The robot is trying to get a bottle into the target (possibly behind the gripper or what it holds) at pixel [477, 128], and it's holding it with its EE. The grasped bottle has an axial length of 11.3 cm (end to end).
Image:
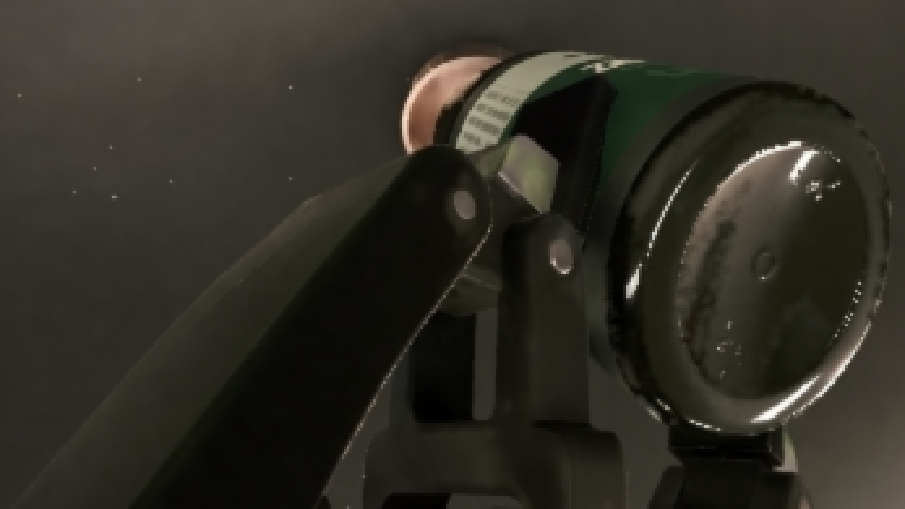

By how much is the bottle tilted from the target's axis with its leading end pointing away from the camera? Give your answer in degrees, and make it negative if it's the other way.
11
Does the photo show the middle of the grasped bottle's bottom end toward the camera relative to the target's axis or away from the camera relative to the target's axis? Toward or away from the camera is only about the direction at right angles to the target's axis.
Toward
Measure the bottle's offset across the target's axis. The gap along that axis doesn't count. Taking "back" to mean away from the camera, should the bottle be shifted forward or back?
back
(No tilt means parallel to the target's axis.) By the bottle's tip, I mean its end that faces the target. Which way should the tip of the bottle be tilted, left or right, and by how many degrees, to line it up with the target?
Right, 23 degrees
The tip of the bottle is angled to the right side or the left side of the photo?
It is angled to the left side.
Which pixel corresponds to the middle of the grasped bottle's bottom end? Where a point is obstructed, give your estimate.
[501, 139]
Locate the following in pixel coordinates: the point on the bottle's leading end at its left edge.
[432, 150]
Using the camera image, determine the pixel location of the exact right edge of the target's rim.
[546, 124]
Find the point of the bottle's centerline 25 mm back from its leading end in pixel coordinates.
[536, 156]
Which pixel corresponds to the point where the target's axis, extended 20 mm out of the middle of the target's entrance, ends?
[477, 153]
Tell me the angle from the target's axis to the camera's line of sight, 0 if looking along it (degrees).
23°
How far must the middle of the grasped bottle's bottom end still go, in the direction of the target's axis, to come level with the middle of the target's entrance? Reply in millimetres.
15.1 mm
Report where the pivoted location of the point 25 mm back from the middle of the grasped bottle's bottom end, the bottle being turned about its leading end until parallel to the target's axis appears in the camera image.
[504, 174]
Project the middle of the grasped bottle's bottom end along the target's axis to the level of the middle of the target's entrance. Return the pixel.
[499, 121]
